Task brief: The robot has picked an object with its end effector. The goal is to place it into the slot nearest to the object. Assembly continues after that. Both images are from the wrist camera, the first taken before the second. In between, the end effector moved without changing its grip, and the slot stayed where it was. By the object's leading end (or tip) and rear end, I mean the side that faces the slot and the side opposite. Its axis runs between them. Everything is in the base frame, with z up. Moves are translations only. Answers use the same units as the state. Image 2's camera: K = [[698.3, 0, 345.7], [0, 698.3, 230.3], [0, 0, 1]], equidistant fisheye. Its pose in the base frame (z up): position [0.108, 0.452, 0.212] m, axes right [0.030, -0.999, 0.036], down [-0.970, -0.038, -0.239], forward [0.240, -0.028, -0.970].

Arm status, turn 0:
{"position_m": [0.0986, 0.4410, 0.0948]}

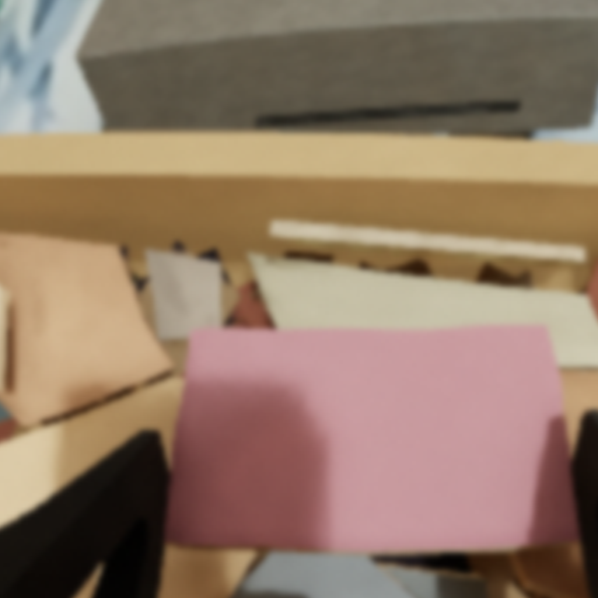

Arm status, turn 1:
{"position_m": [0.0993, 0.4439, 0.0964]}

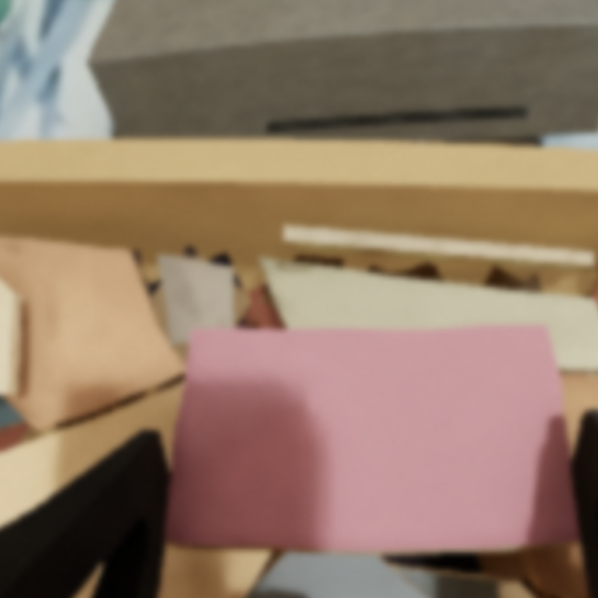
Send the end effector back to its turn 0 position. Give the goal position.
[0.0986, 0.4410, 0.0948]
